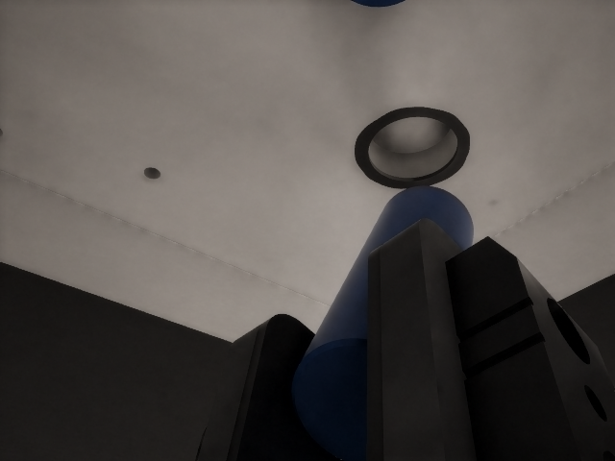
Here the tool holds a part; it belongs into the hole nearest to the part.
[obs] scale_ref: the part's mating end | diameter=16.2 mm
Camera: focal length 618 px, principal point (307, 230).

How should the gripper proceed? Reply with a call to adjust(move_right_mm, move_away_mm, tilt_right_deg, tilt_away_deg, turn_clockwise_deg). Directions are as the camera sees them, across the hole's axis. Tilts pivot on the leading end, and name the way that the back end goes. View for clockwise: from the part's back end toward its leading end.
adjust(-0.6, 0.1, 10, 31, 0)

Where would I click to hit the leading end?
(425, 229)

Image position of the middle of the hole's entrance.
(412, 150)

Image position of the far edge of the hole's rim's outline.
(416, 180)

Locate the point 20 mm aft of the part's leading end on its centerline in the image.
(407, 279)

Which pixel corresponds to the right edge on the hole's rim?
(458, 144)

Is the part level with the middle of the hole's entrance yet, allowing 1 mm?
no

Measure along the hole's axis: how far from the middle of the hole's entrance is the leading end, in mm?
20 mm

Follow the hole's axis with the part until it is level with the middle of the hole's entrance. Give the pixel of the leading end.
(415, 150)

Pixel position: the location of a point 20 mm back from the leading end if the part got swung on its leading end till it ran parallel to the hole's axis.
(438, 331)
